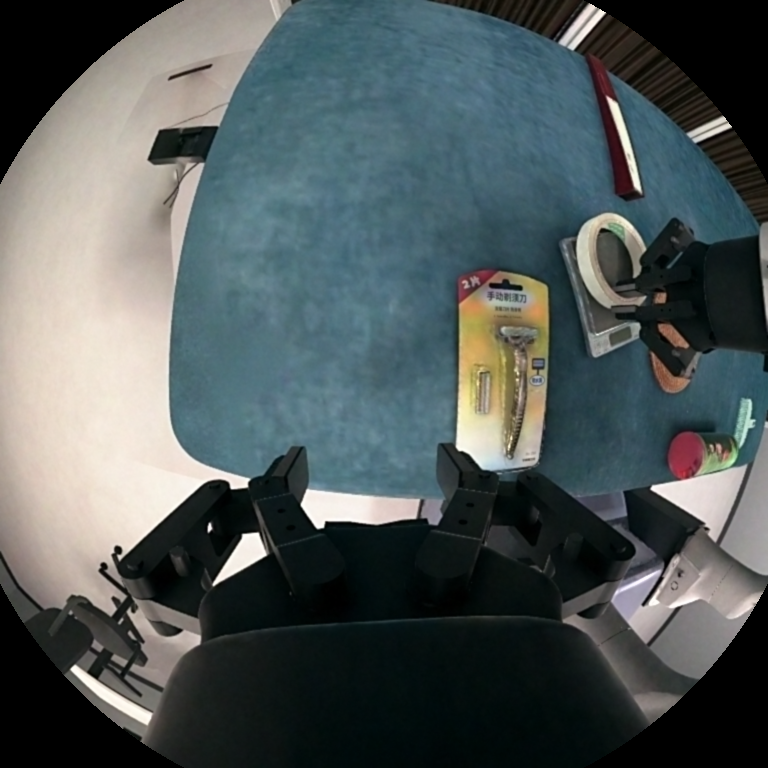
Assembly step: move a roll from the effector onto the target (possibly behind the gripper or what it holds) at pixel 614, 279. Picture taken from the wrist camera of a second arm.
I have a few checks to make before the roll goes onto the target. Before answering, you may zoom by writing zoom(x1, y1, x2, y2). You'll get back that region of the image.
zoom(510, 110, 760, 360)
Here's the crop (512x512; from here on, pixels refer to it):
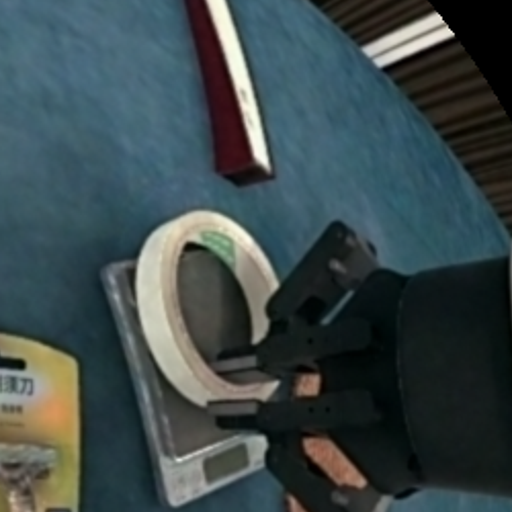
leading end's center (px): x=205, y=313
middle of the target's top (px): x=213, y=348
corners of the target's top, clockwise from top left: x=121, y=266, x=238, y=250, x=282, y=419, x=174, y=463
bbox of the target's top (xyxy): [121, 250, 282, 463]
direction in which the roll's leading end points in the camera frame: [-0.02, -0.17, 0.99]
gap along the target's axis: 5.2 mm
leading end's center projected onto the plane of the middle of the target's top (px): x=199, y=314
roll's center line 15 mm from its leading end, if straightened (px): x=225, y=308
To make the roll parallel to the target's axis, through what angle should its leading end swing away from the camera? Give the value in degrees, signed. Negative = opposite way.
-3
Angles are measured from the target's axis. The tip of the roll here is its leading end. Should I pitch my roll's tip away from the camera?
No.
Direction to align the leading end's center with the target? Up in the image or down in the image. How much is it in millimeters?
down, 18.4 mm
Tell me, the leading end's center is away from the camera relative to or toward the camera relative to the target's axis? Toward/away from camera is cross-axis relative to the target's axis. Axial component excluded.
toward
